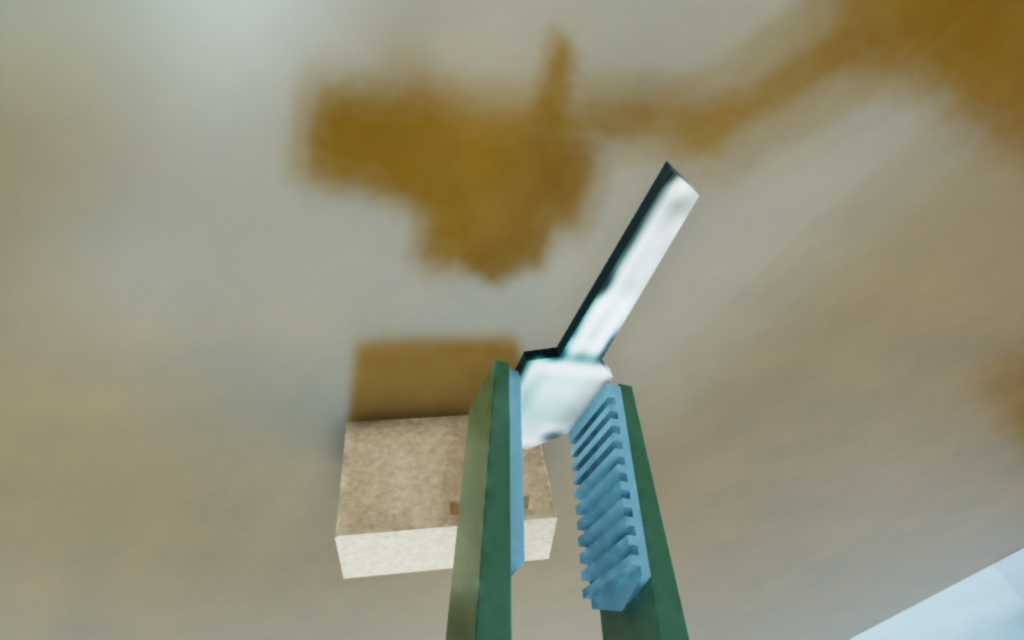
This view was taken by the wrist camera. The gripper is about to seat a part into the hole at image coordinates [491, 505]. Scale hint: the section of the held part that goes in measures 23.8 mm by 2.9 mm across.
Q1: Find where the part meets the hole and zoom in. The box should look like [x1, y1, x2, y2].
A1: [290, 180, 740, 630]
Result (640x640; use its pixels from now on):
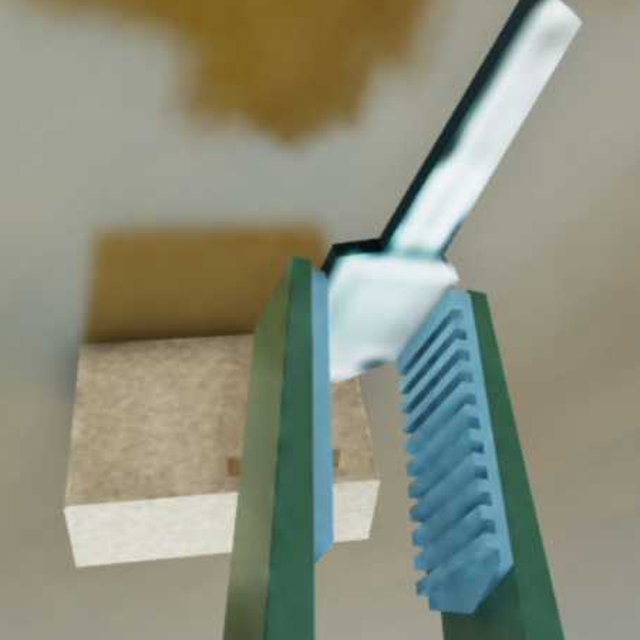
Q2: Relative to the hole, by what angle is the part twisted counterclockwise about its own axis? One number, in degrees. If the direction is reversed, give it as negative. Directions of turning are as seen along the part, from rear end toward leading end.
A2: 3
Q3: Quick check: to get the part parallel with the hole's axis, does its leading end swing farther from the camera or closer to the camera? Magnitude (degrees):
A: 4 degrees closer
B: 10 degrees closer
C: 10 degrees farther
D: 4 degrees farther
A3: A
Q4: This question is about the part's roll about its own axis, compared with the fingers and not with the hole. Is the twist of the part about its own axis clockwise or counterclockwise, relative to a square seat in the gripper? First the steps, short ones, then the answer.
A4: Across its leading end, its midline runs from (312, 376) to (343, 377)
Square in the fingers, that would run from (312, 374) to (343, 379)
So it's rolled about 8° counterclockwise
Answer: Counterclockwise
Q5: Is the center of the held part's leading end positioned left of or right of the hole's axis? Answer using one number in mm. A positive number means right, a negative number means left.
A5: 6.8
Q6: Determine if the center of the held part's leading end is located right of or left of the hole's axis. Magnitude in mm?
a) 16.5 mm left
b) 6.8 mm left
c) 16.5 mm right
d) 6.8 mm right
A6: d
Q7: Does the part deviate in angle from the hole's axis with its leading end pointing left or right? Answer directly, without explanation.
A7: Left
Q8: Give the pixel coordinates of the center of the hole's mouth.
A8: (286, 462)
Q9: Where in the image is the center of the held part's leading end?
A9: (327, 376)
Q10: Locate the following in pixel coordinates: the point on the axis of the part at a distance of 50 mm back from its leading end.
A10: (427, 208)
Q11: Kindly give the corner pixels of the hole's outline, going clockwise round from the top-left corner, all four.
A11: (227, 457), (341, 448), (344, 467), (228, 476)
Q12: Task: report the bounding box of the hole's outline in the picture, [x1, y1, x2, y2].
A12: [227, 448, 344, 476]
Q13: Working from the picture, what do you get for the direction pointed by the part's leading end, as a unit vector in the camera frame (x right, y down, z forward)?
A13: [-0.31, 0.68, 0.66]
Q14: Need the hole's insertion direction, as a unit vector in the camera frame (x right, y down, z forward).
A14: [-0.07, 0.78, 0.62]
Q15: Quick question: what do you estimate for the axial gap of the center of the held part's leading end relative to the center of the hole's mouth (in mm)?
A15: 30.6 mm
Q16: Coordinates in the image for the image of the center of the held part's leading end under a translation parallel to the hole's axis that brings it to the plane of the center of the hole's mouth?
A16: (316, 465)
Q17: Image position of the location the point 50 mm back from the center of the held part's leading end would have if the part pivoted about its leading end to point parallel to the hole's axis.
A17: (353, 177)
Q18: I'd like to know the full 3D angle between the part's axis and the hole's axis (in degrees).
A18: 15 degrees
